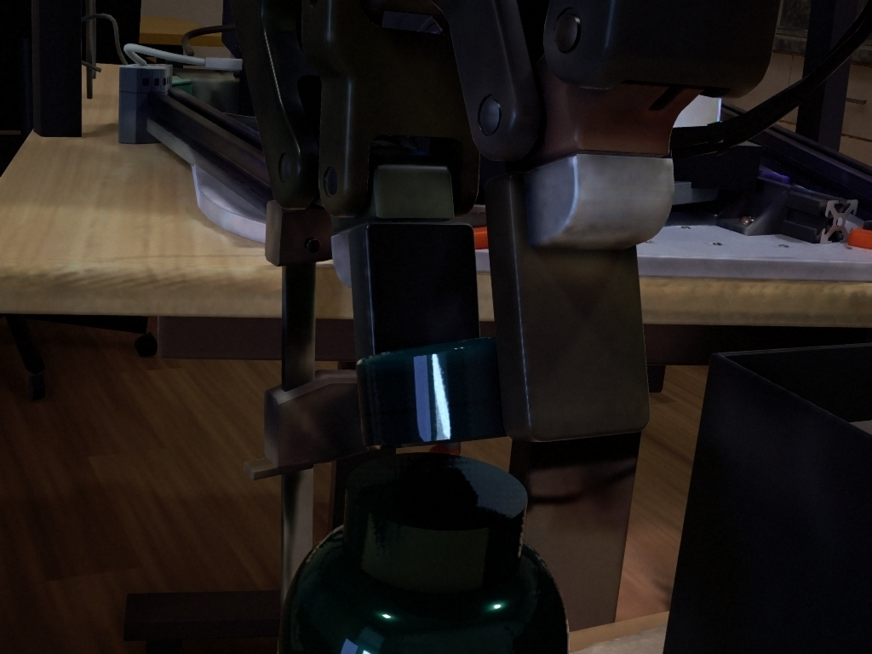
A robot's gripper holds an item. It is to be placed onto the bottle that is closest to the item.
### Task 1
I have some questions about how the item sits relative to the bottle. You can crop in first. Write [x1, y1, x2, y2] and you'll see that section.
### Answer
[270, 174, 750, 654]
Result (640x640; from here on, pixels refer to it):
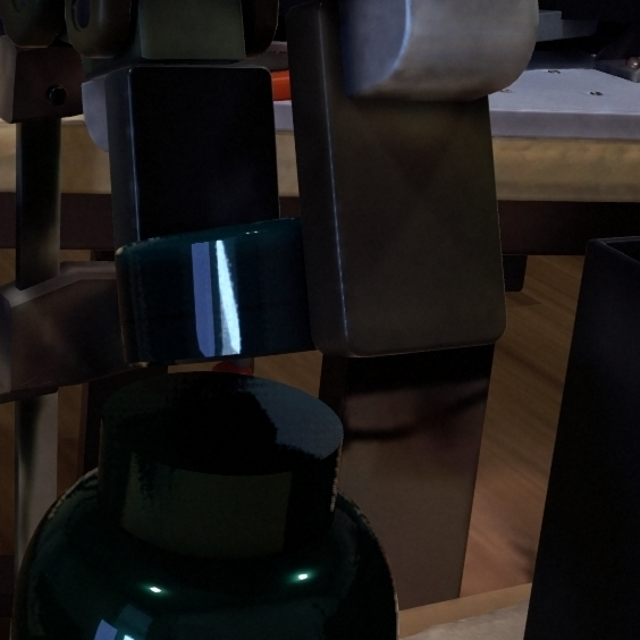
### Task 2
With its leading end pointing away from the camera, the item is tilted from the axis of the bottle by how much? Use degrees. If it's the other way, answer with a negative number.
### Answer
-20
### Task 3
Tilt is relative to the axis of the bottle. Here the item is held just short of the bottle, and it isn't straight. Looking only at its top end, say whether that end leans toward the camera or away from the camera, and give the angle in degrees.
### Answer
Away from the camera, 20°
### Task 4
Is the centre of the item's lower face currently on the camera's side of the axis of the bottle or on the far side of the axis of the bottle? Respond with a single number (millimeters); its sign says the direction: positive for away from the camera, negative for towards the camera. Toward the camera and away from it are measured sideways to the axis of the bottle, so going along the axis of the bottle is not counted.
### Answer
-8
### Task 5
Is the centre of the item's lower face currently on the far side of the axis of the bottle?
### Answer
no
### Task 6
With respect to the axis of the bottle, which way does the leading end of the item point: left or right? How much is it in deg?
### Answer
12° right
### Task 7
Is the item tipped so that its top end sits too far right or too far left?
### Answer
left
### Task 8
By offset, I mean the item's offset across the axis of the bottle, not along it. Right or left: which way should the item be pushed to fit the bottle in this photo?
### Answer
It should be pushed to the left.
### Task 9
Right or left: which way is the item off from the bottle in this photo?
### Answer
It's off to the right.
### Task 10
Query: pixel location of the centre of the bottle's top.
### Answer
[222, 419]
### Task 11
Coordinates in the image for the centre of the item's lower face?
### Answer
[293, 346]
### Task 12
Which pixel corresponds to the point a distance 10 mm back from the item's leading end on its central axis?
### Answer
[283, 261]
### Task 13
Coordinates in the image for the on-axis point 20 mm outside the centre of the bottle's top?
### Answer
[235, 269]
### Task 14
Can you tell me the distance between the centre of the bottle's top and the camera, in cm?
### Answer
20.1 cm
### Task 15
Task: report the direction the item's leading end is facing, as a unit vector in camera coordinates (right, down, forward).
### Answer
[0.12, 0.99, -0.06]
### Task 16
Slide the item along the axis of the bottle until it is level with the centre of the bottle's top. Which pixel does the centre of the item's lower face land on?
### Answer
[282, 454]
